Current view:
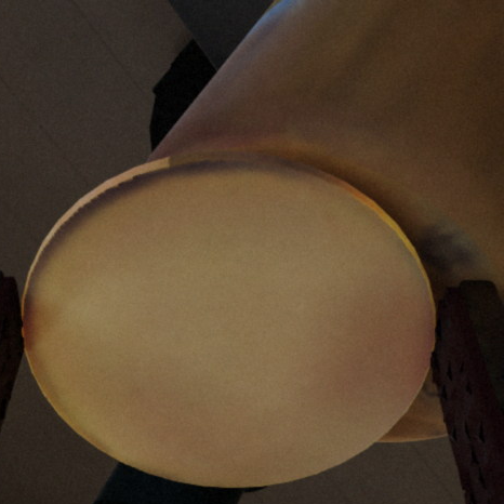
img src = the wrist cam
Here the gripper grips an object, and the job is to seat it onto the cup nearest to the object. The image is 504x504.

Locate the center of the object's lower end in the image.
(219, 334)

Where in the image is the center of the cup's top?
(297, 317)

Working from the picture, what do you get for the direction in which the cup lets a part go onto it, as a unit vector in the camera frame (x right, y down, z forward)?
[0.50, -0.64, 0.58]

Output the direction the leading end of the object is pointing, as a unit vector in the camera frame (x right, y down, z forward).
[0.15, -0.52, 0.84]

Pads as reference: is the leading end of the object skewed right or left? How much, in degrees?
0 degrees

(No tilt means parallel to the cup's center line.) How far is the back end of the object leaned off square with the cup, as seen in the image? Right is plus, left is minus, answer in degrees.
18°

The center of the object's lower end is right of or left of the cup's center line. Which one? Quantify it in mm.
left, 11 mm

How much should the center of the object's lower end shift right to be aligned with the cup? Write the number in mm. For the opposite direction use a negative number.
11

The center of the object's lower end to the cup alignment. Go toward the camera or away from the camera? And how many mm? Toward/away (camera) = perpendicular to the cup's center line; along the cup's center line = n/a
away, 7 mm

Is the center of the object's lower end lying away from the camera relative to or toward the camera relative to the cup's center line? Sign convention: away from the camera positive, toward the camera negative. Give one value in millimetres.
-7

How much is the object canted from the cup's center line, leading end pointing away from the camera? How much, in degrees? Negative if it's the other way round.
20

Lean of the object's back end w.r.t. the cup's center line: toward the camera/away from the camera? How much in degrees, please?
toward, 20 degrees
